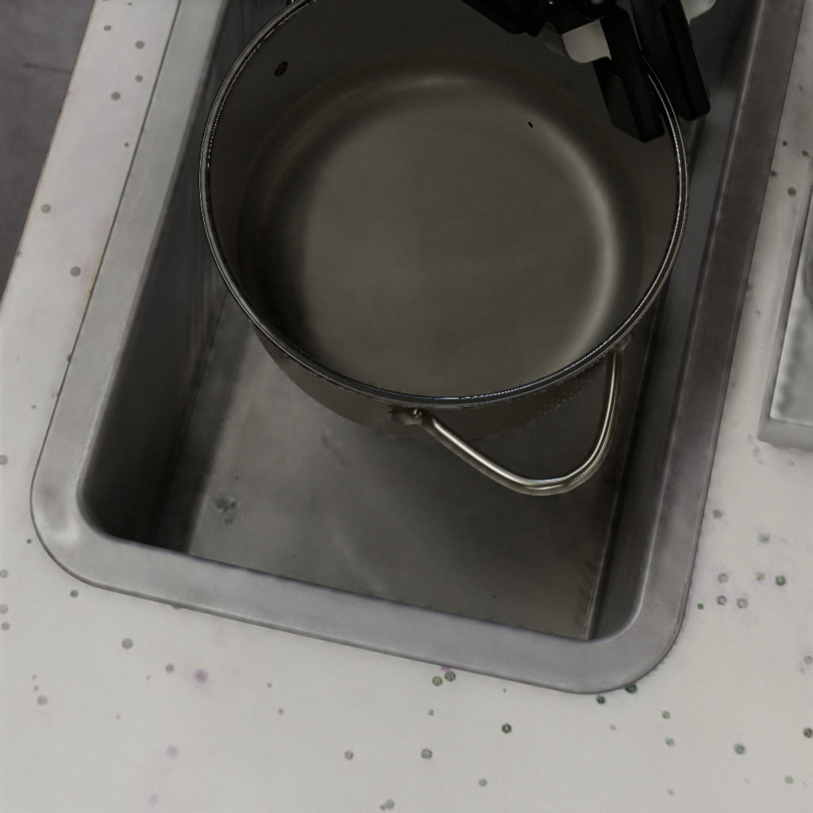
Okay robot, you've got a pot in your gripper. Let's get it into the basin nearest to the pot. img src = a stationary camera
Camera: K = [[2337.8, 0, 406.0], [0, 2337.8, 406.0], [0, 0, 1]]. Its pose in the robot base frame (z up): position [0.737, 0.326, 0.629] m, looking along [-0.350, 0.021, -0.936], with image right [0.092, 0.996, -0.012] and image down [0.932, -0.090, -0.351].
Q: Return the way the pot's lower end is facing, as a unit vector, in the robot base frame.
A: [-0.07, -0.01, -1.00]
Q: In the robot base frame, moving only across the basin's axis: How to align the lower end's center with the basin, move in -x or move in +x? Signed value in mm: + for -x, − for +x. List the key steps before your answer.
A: Move right ≈ -1.4 mm, along [0.10, 1.00, 0.00]
Move away from the camera ≈ 11.4 mm, along [-1.00, 0.10, 0.00]
x: -1.4 × 0.1 + 11.4 × -1.0 = -11.5 mm
=> 11.5
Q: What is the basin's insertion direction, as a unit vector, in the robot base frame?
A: [0.00, 0.00, -1.00]
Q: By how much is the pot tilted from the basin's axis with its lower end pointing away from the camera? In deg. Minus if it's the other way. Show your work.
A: Lower end at (439, 255)
50 mm back along its center line: (443, 190)
If it were straight, that would be at (439, 179)
The difference has a component of 11.0 px toward the camera
At about 3.35 px/mm, that's 11.0 / 3.35 = 3.3 mm
Its upper end leans asin(3.3 / 50) = 4° that way, so its lower end points away from the camera
=> 4
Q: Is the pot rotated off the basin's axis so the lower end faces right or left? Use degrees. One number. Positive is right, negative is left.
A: -1
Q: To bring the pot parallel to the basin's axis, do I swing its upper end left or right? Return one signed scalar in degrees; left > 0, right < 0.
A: 1
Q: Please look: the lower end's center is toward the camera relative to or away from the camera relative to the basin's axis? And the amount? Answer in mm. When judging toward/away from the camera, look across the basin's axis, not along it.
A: toward, 11.4 mm
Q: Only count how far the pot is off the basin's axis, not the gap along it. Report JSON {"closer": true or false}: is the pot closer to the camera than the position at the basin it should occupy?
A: {"closer": true}
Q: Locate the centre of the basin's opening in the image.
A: (434, 229)
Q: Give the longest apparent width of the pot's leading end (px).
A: 359 px
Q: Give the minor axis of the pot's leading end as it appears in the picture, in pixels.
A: 332 px
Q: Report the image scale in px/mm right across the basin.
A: 3.4
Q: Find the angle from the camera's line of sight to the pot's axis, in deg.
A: 20°
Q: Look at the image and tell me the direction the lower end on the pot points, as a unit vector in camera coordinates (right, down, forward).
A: [-0.01, 0.29, 0.96]
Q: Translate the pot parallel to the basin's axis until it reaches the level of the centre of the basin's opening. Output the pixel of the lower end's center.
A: (439, 265)
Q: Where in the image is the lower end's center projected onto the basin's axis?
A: (434, 219)
